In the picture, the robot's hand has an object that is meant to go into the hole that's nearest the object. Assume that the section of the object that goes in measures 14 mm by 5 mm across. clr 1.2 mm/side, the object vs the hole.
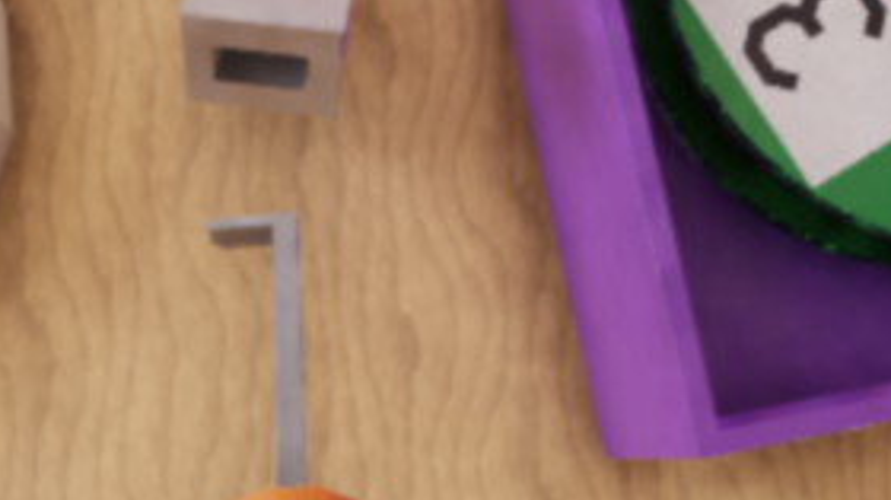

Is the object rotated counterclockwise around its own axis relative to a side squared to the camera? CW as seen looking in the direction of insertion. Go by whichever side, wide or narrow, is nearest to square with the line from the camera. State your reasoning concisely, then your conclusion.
Across its leading end, its midline runs from (208, 227) to (297, 221)
Square to the camera, that would run from (208, 224) to (297, 224)
So it's rolled about 5° counterclockwise
Answer: yes
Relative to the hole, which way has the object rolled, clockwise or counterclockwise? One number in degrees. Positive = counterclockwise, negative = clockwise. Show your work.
Across its leading end, its midline runs from (208, 227) to (297, 221)
Matched to the hole, that would run from (208, 224) to (297, 224)
So it's rolled about 5° counterclockwise
Answer: 5
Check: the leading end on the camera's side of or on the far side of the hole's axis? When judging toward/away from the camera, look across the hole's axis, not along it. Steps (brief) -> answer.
Leading end at (253, 224), hole at (260, 69)
Gap along the axis ≈ 32.2 mm
Pushed straight in, it lands at (282, 81)
Its miss has a component of 7.4 px away from the camera
Scale that way ≈ 4.44 px/mm
Offset = 7.4 / 4.44 = 1.7 mm
Answer: far side
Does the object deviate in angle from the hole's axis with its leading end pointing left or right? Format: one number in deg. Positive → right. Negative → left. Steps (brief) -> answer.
Leading end at (253, 224)
30 mm back along its center line: (254, 387)
If it were straight, that would be at (220, 386)
The difference has a component of 33.4 px right
At about 7.05 px/mm, that's 33.4 / 7.05 = 4.7 mm
Its tail end leans asin(4.7 / 30) = 9° that way, so its leading end points left
Answer: -9
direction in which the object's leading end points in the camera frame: [-0.03, -0.85, 0.52]
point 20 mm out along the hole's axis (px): (241, 154)
